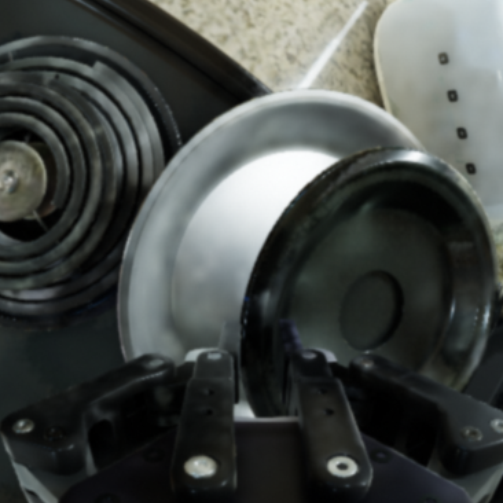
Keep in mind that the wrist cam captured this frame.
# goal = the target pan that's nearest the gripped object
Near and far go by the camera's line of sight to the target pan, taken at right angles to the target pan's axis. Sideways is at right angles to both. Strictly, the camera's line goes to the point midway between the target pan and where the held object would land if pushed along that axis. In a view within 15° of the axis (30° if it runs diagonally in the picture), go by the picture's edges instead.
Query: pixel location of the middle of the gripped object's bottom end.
(368, 310)
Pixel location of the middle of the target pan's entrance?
(331, 299)
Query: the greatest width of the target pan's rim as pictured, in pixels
375
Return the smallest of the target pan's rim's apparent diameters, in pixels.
312
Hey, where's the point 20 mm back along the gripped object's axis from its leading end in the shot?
(388, 319)
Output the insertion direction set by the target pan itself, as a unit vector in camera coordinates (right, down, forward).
[-0.37, -0.23, 0.90]
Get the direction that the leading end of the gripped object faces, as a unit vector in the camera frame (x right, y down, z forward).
[-0.27, -0.20, 0.94]
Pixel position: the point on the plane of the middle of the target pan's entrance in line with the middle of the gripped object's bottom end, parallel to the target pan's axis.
(317, 286)
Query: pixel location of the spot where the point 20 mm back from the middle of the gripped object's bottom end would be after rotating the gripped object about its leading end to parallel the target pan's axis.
(391, 320)
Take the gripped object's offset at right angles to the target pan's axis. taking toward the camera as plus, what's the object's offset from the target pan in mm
+17.6 mm
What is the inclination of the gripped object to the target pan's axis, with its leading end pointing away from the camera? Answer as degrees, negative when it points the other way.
6
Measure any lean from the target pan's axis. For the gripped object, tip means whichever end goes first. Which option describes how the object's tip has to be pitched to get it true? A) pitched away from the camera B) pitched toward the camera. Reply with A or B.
B
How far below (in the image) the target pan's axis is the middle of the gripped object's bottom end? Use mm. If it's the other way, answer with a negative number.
-4.4
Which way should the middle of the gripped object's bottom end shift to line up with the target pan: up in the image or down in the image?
Down
